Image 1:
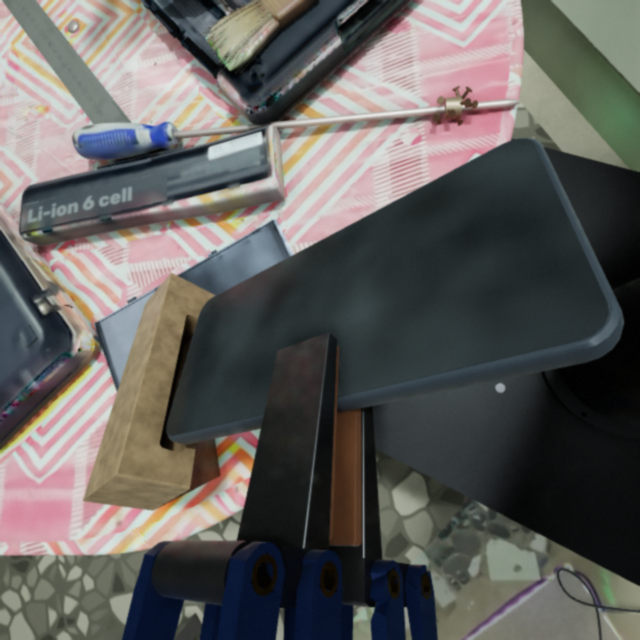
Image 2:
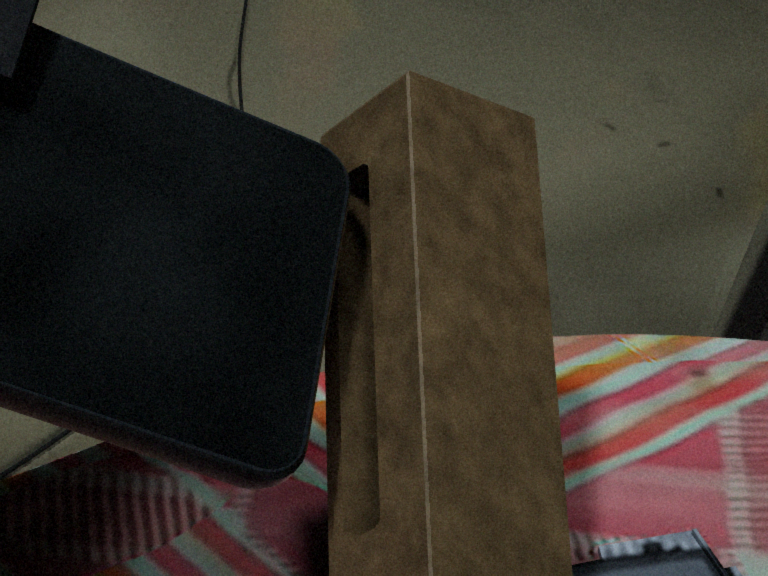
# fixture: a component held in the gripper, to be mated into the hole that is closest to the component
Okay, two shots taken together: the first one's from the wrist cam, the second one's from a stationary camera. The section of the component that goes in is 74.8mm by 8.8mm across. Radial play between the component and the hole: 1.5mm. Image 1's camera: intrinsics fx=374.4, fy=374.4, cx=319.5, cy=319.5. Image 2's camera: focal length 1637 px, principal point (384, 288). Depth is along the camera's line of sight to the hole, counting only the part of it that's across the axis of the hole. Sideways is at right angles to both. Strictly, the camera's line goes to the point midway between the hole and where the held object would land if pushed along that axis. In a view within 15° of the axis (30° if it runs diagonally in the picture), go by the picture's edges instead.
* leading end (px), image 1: (190, 367)
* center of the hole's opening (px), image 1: (185, 374)
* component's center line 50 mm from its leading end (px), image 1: (264, 338)
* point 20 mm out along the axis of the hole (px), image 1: (207, 355)
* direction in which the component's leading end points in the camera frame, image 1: [-0.79, 0.30, 0.53]
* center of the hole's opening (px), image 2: (356, 343)
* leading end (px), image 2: (324, 322)
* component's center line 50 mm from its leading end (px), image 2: (81, 231)
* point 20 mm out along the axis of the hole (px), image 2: (271, 321)
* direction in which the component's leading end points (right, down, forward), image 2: [0.87, 0.34, 0.35]
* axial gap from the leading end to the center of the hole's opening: 9.2 mm
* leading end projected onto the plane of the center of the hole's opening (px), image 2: (363, 332)
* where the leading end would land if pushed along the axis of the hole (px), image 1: (180, 375)

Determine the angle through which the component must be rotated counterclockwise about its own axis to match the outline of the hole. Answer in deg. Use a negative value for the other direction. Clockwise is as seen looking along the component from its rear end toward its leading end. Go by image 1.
0.0

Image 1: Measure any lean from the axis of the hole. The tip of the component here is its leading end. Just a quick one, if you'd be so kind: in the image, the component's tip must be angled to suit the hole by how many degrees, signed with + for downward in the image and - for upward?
+13.3°

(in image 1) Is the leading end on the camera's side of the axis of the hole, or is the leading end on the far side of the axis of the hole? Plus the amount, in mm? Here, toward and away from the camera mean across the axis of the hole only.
camera's side, 2.4 mm

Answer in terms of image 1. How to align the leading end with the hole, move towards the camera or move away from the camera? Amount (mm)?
away, 2.4 mm

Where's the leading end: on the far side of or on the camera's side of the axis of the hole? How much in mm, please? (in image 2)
camera's side, 1.5 mm

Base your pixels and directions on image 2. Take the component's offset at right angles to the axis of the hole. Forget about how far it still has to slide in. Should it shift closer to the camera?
No
